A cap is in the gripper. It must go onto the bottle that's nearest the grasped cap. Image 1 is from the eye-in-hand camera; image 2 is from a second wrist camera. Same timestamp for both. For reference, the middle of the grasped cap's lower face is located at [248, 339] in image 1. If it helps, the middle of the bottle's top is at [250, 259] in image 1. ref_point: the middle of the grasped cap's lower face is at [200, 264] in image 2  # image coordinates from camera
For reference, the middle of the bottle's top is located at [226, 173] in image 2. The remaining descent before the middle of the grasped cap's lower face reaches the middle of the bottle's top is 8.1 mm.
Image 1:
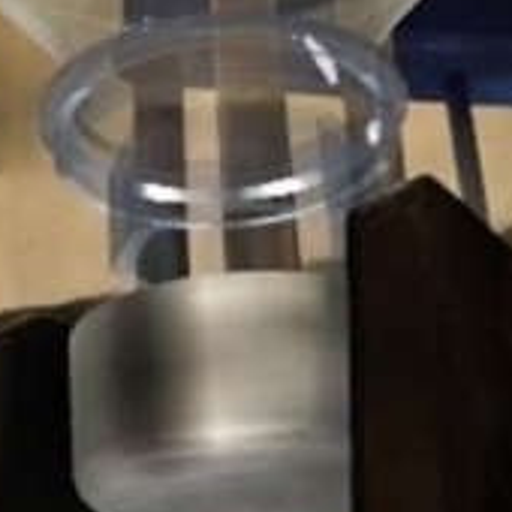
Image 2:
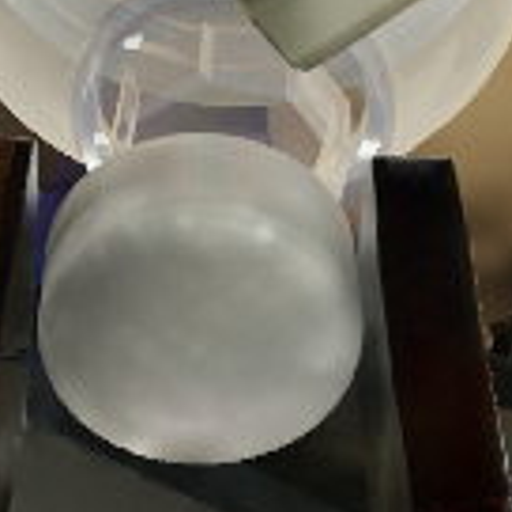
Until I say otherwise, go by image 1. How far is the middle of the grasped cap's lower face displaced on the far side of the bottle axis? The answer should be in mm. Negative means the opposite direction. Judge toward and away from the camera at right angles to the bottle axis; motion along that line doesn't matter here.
-4.0

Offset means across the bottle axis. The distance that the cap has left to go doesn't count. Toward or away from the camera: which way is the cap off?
Toward the camera

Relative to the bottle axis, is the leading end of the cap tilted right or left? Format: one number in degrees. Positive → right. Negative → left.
0.7

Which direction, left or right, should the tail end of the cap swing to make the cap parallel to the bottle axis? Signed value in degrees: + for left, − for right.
-0.7
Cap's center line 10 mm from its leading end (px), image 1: [256, 475]
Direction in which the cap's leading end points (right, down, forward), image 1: [-0.05, -0.86, 0.50]
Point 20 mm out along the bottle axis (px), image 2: [220, 325]
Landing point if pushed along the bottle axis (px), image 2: [203, 206]
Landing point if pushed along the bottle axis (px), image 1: [241, 239]
